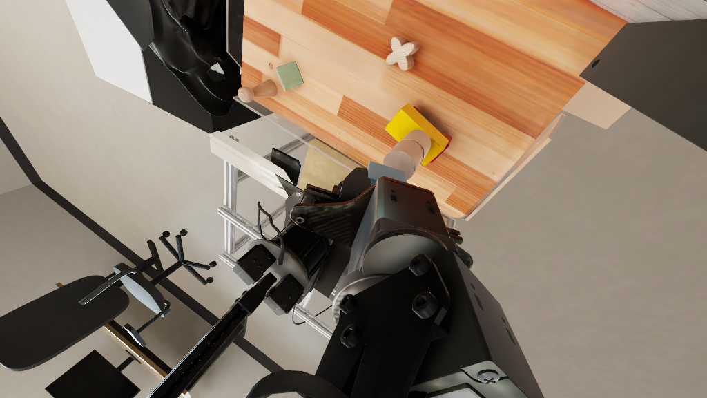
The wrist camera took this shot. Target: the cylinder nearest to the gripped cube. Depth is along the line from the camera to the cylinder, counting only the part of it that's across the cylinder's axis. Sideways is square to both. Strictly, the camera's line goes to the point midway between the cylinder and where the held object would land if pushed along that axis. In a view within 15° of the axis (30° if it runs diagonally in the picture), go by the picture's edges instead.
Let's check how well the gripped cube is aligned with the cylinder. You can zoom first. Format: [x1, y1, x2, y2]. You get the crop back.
[320, 130, 420, 230]
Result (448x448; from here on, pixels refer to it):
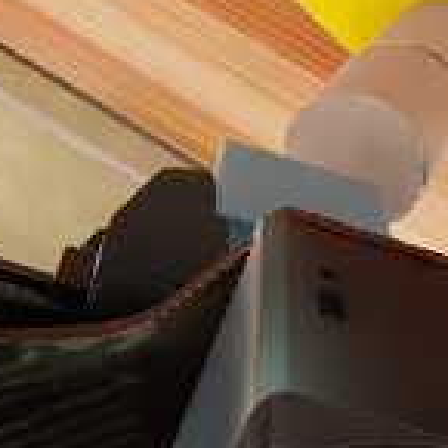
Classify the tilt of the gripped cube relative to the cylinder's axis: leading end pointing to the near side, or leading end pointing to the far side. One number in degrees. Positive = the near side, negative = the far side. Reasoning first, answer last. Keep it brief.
Leading end at (274, 233)
10 mm back along its center line: (274, 261)
If it were straight, that would be at (254, 260)
The difference has a component of 9.0 px to the near side
At about 4.74 px/mm, that's 9.0 / 4.74 = 1.9 mm
Its tail end leans asin(1.9 / 10) = 11° that way, so its leading end points to the far side
Answer: -11
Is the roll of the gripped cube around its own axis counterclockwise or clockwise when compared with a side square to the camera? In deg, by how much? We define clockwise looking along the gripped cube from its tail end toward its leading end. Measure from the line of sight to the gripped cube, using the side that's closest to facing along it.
19 deg clockwise
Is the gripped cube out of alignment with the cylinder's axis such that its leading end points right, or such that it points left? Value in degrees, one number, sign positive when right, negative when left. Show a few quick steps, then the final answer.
Leading end at (274, 233)
10 mm back along its center line: (274, 261)
If it were straight, that would be at (254, 260)
The difference has a component of 16.9 px right
At about 5.85 px/mm, that's 16.9 / 5.85 = 2.9 mm
Its tail end leans asin(2.9 / 10) = 17° that way, so its leading end points left
Answer: -17
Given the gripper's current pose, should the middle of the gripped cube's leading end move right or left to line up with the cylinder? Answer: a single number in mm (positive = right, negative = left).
3.5
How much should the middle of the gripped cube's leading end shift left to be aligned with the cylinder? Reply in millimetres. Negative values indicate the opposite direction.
-3.5
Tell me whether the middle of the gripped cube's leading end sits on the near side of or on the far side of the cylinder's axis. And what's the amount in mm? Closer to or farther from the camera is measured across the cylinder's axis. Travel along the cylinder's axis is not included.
3.9 mm to the far side
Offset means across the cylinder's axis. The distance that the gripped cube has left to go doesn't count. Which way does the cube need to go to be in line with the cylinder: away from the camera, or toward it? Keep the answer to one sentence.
It needs to go toward the camera.
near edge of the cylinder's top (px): (395, 110)
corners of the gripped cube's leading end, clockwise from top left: (224, 134), (384, 185), (321, 324), (172, 279)
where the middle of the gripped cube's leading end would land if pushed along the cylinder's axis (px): (326, 168)
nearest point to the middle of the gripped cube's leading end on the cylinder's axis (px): (301, 231)
